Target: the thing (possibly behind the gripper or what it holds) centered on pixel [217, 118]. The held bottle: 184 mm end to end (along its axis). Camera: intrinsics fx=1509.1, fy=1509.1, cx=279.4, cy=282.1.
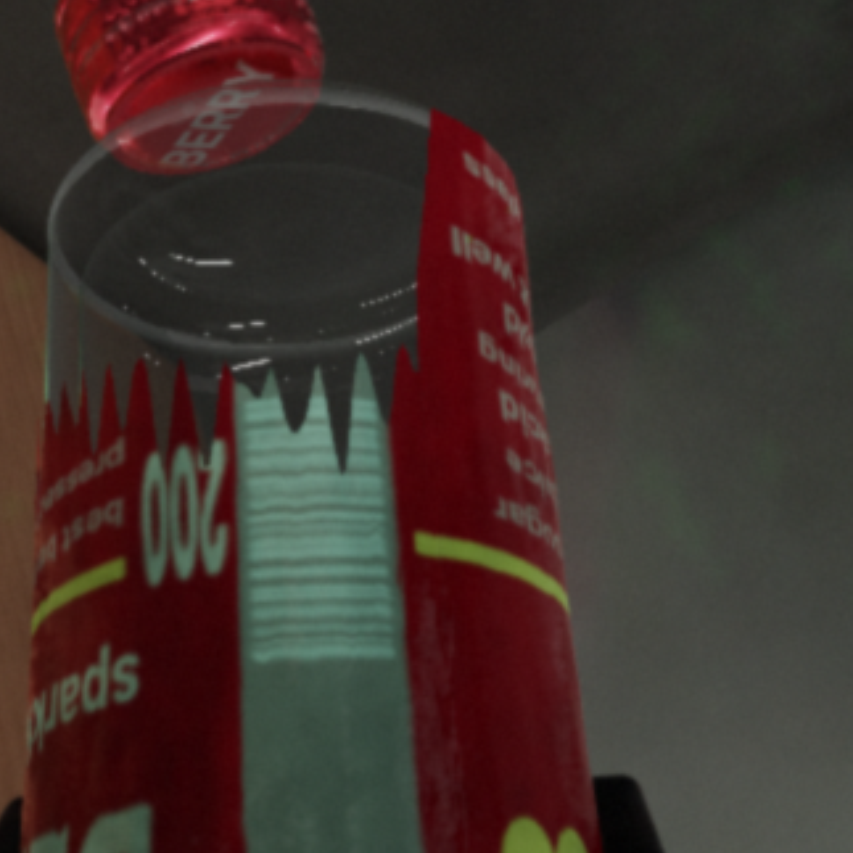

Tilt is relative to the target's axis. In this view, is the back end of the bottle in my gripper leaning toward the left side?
Yes
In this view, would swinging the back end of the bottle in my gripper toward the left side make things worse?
Yes
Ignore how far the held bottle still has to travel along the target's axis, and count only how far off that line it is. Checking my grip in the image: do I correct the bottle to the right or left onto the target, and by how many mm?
Left, 3.6 mm
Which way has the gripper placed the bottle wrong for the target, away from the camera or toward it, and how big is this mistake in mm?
Away from the camera, 13.1 mm.
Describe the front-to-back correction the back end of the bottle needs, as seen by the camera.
Leaning away from the camera
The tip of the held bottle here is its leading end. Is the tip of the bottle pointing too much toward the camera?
No
